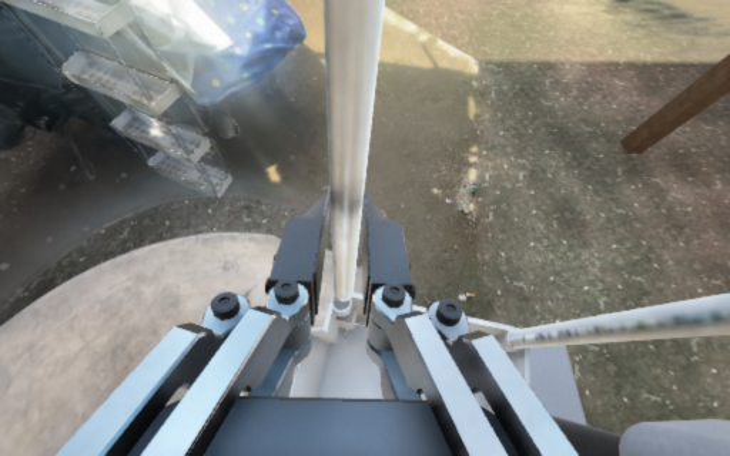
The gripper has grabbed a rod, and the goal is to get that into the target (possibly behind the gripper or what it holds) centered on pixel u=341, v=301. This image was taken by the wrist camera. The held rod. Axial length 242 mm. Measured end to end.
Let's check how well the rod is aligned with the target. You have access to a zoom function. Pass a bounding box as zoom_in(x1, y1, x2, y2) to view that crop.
zoom_in(280, 210, 430, 360)
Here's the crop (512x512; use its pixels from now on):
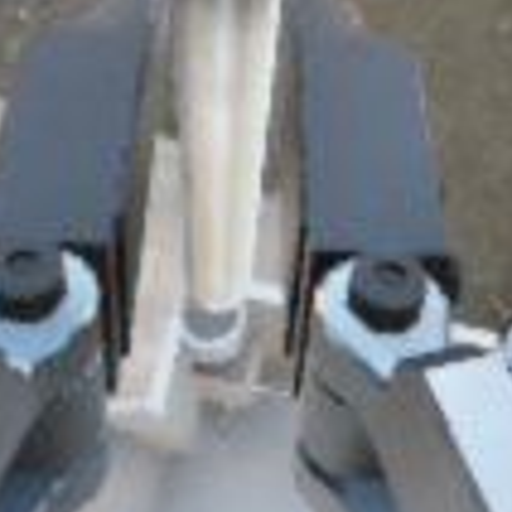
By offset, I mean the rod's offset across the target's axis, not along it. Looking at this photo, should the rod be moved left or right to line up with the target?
It should be moved left.
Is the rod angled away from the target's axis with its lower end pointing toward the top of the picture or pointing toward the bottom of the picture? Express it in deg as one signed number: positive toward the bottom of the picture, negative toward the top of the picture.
9
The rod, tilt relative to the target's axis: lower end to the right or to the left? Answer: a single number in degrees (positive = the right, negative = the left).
-1
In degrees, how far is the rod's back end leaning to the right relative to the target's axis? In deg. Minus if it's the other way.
1
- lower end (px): [216, 282]
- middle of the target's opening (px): [208, 311]
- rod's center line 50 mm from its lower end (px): [220, 182]
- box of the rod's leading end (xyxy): [184, 252, 248, 313]
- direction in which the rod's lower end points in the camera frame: [-0.07, 0.54, 0.84]
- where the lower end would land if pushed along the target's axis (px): [218, 311]
